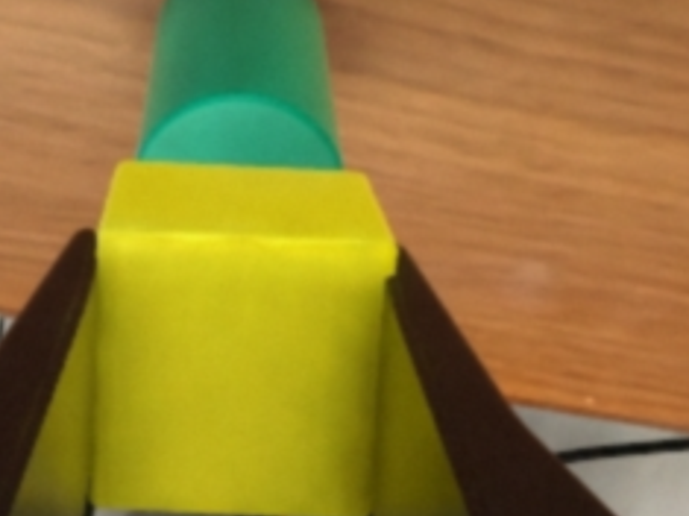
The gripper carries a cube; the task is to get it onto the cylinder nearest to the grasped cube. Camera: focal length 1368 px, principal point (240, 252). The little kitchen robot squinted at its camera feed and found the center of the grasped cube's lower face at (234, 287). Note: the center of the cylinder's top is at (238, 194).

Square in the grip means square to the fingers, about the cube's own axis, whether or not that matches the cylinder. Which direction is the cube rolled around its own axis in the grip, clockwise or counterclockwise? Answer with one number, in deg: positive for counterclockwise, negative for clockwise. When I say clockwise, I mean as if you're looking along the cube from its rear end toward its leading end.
-1

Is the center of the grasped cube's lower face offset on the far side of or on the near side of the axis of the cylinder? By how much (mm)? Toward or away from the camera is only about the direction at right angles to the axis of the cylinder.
near side, 2 mm

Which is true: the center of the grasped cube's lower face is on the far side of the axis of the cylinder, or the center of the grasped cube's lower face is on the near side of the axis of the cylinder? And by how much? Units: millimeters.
near side, 2 mm

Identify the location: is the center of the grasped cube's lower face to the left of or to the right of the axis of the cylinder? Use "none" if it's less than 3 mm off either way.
none

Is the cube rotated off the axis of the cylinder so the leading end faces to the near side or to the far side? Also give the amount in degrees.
far side, 12°
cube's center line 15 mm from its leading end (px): (234, 333)
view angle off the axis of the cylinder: 27°
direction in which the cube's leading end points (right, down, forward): [0.00, -0.30, 0.95]
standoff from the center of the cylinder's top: 29 mm
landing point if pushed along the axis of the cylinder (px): (236, 178)
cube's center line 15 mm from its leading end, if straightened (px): (233, 359)
